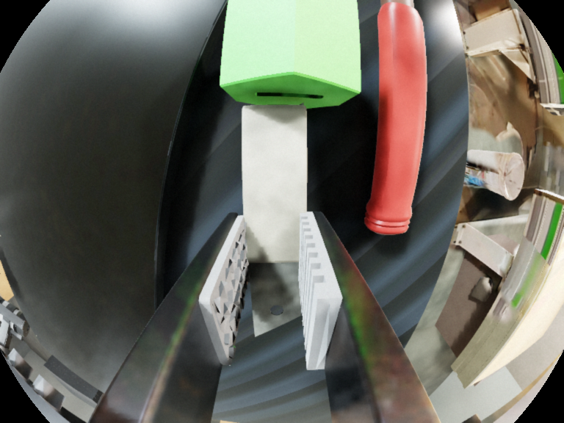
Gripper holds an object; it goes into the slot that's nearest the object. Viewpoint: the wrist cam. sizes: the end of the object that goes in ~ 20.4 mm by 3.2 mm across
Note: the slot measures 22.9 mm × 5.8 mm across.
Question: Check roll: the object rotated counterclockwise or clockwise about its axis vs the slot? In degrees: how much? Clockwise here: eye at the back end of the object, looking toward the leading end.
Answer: 2° clockwise

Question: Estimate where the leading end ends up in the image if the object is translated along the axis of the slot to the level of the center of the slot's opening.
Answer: [275, 90]

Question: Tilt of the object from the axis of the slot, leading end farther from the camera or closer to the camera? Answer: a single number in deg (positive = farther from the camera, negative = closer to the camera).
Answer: 7

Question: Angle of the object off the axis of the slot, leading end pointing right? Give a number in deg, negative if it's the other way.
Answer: -1

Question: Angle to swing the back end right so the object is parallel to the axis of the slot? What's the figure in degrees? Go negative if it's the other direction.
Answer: -1

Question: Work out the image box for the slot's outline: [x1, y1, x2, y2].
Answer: [254, 92, 324, 99]

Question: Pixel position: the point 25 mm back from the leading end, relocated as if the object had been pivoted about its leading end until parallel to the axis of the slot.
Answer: [273, 180]

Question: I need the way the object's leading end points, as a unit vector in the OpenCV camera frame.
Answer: [0.02, -0.98, -0.19]

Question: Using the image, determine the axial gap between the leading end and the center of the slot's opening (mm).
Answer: 3.7

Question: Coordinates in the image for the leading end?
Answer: [275, 101]

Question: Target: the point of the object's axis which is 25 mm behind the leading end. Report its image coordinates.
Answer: [273, 181]

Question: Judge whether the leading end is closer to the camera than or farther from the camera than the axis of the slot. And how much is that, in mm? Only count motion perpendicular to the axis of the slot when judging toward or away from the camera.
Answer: 6.4 mm closer

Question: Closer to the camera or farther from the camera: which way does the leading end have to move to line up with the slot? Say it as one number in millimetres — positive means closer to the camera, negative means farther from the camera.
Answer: -6.4

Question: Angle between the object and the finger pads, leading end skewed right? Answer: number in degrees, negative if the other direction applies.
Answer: 1

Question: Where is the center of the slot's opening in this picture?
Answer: [289, 95]

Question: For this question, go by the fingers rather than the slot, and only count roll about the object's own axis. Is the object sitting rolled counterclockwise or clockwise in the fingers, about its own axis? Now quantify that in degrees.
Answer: 2° clockwise
